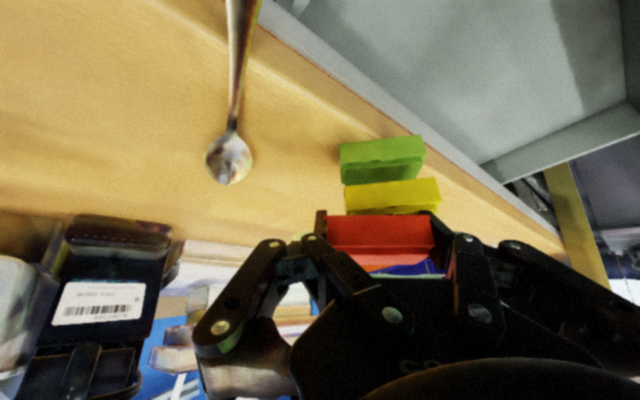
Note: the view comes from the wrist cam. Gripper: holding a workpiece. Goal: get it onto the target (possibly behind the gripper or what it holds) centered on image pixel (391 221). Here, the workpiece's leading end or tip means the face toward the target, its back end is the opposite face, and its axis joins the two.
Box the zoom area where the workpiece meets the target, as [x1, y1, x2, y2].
[240, 70, 520, 350]
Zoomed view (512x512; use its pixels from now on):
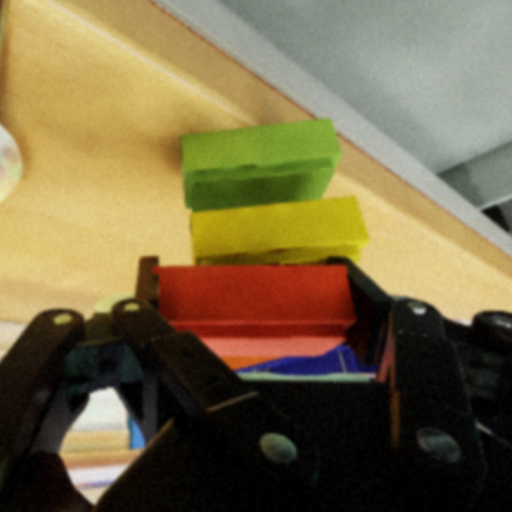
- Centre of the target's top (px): (277,276)
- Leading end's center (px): (240,282)
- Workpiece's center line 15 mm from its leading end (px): (245,322)
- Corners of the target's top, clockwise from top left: (203,270), (365,255), (342,281), (201,294)
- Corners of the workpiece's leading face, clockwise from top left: (153,265), (346,264), (314,296), (152,296)
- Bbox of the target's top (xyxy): [201, 255, 365, 294]
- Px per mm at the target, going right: 2.6
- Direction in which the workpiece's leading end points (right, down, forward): [0.00, -0.89, 0.45]
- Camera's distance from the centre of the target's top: 18.2 cm
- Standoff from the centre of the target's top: 5.9 mm
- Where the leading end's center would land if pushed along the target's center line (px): (238,267)

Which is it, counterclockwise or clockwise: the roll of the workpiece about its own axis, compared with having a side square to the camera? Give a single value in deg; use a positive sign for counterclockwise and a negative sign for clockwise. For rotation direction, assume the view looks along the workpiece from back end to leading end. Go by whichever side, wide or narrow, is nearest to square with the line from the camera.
-12

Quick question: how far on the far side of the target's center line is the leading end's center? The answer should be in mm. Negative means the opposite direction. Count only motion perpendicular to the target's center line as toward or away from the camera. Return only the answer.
-16.7

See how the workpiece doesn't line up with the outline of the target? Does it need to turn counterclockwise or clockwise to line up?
counterclockwise

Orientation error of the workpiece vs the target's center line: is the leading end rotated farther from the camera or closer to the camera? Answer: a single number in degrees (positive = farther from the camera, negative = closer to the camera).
1

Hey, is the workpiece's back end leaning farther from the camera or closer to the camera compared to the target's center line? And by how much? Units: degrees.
1° closer

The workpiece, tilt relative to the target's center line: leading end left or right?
Right

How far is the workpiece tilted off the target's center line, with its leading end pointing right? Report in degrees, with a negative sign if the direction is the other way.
3
